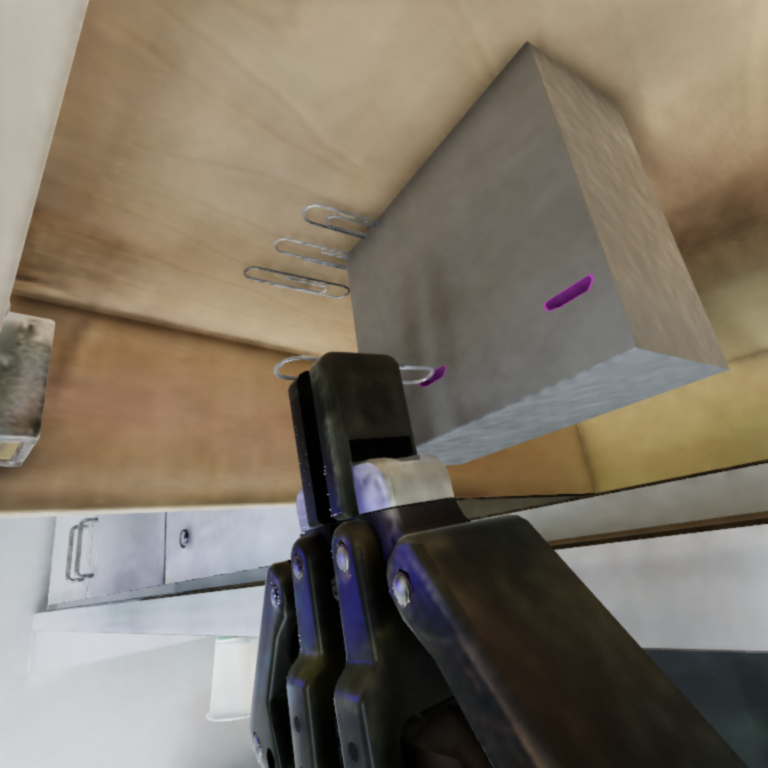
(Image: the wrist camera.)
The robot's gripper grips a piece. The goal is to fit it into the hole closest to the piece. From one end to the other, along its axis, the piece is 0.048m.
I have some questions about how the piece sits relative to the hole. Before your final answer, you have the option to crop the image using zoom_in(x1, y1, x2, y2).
zoom_in(380, 310, 480, 410)
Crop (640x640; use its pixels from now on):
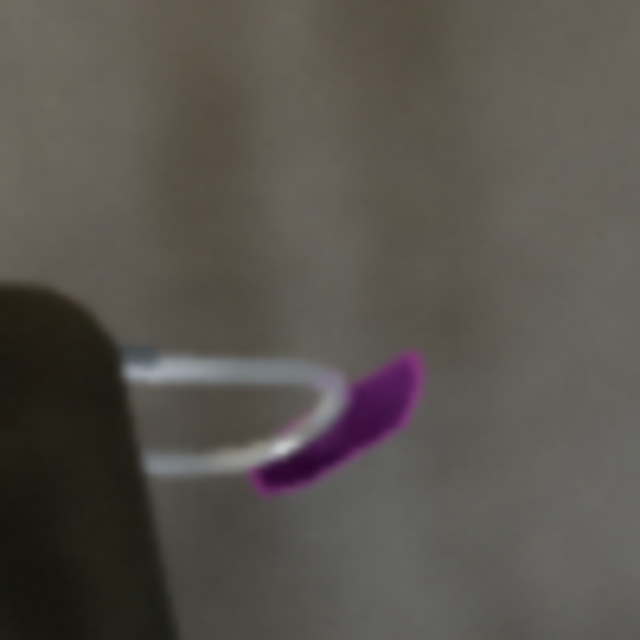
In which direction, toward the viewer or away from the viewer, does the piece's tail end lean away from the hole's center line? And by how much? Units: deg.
Toward, 1.4°
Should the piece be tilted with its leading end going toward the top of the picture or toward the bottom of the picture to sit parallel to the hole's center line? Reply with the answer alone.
Down
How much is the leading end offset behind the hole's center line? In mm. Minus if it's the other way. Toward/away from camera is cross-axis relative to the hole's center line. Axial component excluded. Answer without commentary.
-0.4
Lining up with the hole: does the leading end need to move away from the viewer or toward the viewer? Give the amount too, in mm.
Away, 0.4 mm
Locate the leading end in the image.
[328, 424]
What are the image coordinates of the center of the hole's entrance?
[335, 433]
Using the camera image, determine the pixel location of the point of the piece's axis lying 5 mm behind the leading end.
[242, 420]
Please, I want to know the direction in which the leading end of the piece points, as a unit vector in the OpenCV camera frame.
[0.83, 0.02, 0.56]
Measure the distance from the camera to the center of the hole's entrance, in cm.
13.9 cm
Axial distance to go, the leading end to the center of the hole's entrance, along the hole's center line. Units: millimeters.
0.8 mm
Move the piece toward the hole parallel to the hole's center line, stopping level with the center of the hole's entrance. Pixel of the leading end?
[342, 425]
